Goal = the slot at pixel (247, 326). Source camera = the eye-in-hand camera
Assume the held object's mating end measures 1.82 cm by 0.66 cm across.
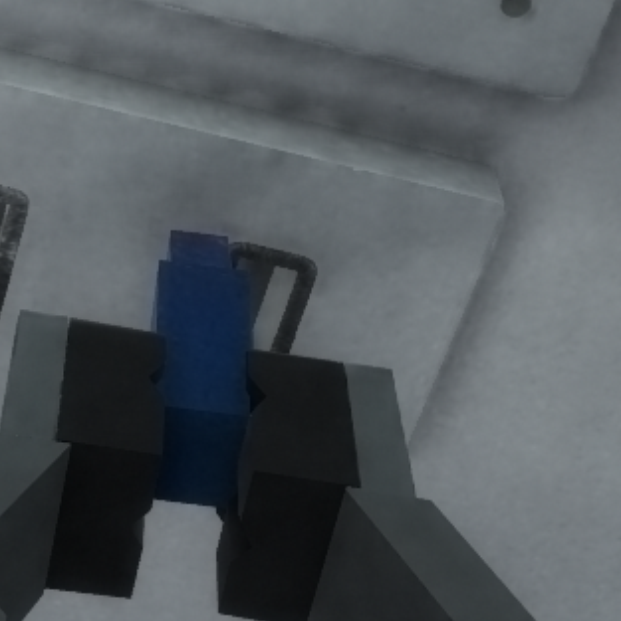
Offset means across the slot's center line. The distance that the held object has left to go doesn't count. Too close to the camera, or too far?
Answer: Too close.

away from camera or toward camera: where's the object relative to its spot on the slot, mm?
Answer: toward camera, 13.4 mm

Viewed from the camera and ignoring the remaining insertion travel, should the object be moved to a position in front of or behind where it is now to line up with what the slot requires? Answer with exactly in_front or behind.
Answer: behind

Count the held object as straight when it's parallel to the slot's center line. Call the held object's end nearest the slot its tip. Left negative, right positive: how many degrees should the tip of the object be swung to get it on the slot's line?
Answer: 2°

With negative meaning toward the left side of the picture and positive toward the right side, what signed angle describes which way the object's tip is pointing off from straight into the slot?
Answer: -2°

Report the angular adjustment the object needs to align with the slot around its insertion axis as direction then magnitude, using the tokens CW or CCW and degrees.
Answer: CW 7

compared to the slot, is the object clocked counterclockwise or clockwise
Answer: counterclockwise

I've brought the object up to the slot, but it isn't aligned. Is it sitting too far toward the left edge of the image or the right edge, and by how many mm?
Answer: The left edge, 6.9 mm

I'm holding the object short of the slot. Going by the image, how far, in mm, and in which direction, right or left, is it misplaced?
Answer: 6.9 mm, left

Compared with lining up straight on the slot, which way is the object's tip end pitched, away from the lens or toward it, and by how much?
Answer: Away from the lens, 11°

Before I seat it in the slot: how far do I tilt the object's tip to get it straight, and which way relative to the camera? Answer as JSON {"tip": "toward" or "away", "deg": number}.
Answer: {"tip": "toward", "deg": 11}

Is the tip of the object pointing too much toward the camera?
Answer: No

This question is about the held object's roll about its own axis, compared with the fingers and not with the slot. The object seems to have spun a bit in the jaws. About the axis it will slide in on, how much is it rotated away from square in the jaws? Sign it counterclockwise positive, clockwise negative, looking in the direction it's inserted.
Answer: 2°

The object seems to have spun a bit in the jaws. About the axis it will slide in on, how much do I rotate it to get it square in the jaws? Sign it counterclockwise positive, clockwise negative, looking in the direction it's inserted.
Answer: -2°
